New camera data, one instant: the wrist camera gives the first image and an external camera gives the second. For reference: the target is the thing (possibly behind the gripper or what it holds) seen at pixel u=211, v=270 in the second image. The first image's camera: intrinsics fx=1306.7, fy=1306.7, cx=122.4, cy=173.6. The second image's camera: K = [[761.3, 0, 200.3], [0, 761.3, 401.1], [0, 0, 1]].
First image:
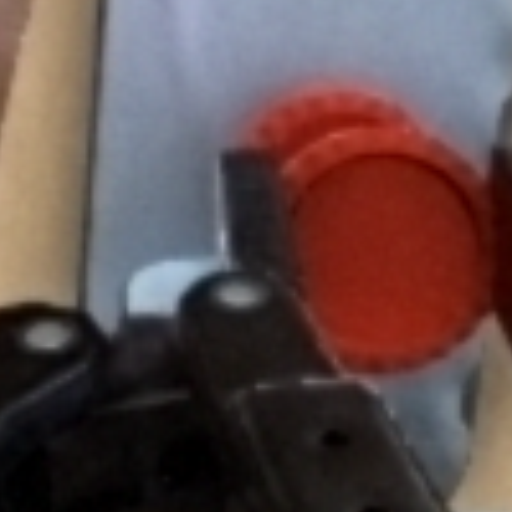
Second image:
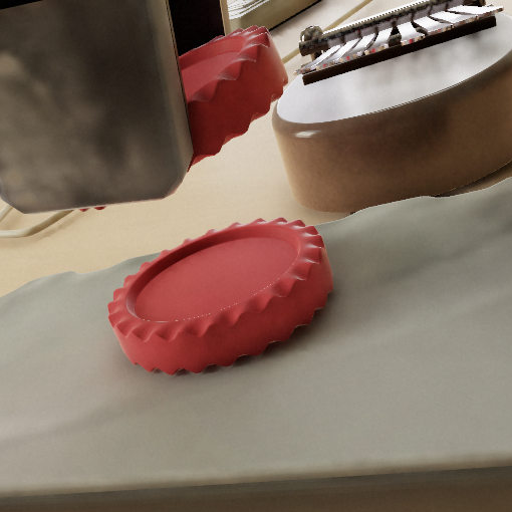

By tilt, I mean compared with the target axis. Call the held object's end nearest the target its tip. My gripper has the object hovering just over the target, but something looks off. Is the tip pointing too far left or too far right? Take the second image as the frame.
Too far right.

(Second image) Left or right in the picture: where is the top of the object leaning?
Left

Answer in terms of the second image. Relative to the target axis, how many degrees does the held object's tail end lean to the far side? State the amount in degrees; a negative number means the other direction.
0

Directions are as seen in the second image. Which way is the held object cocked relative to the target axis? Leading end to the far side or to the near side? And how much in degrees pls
0 degrees

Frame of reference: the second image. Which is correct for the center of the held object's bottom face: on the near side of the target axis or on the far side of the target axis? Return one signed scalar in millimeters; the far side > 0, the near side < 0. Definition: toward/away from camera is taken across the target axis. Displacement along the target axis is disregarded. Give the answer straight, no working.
1

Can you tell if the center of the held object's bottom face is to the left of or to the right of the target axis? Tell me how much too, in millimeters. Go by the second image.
right, 2 mm

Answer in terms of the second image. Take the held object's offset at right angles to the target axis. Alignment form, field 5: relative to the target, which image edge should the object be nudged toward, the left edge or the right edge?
Left edge

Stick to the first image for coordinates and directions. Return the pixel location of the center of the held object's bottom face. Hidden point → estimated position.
(373, 246)

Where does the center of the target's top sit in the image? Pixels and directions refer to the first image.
(338, 201)

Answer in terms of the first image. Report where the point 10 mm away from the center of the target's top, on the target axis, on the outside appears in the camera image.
(352, 220)

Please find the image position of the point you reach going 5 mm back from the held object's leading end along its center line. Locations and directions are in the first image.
(380, 252)

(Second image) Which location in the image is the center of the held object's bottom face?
(175, 140)

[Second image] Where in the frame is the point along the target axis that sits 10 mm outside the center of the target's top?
(186, 204)

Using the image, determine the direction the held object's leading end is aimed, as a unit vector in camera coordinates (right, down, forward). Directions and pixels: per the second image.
[0.47, 0.72, 0.51]

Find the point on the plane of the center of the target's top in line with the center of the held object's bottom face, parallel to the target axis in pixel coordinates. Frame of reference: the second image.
(221, 264)

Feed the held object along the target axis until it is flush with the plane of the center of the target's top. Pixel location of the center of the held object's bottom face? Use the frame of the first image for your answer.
(345, 210)

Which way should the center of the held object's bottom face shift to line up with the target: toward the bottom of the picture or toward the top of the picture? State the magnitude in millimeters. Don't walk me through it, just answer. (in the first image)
up, 1 mm

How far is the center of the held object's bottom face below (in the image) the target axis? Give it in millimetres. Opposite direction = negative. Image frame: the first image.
1
